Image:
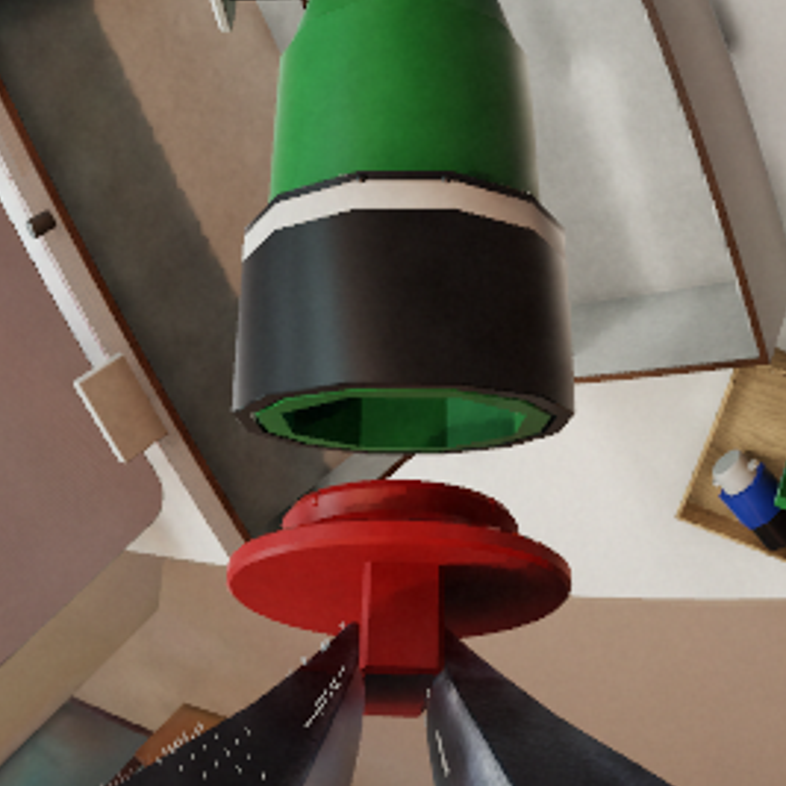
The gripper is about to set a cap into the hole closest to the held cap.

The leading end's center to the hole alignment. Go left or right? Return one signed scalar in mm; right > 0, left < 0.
0

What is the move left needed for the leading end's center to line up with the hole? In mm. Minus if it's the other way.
0
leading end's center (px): [400, 525]
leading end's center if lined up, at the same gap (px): [401, 526]

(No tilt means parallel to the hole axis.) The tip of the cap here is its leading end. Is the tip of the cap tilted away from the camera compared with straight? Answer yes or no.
yes

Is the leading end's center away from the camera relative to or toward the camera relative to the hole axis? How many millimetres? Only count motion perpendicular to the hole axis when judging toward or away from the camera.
Can't tell exactly from this view: probably between 5 mm toward and 7 mm away. I'd look again from closer, or from another side.
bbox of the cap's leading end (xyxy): [284, 477, 516, 562]
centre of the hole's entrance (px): [403, 426]
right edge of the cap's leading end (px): [519, 525]
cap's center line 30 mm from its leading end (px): [395, 692]

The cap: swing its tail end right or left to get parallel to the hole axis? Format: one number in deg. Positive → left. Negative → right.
-1

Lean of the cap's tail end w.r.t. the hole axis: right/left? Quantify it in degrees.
left, 1°
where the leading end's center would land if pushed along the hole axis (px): [401, 423]
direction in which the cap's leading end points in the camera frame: [0.05, -0.77, 0.64]
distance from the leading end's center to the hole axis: 2 mm
